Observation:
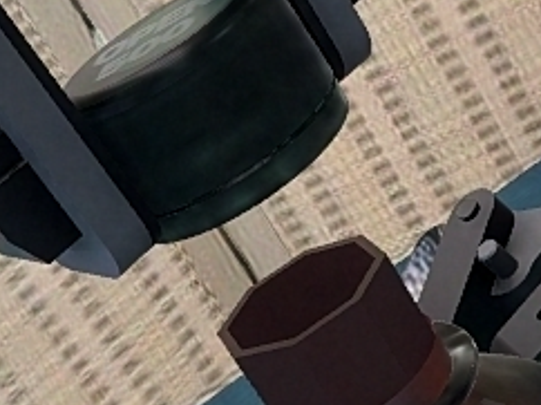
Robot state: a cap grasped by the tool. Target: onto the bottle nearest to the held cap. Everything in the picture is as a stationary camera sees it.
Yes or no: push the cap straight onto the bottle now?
No. Move the cap 2.6 mm left and 4.6 mm farther from the camera. Then push it straight on.
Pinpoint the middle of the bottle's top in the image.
(299, 294)
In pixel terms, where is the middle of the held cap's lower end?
(243, 166)
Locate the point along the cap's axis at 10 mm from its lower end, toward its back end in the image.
(197, 98)
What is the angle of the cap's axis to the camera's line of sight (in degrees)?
72
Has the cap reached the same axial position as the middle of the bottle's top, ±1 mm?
No
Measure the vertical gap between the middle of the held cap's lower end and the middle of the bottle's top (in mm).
19.8
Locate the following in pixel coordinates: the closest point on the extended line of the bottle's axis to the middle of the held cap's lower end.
(218, 168)
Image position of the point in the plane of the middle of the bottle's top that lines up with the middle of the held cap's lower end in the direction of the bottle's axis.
(324, 295)
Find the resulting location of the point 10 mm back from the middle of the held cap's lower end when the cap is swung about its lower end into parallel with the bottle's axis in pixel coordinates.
(199, 96)
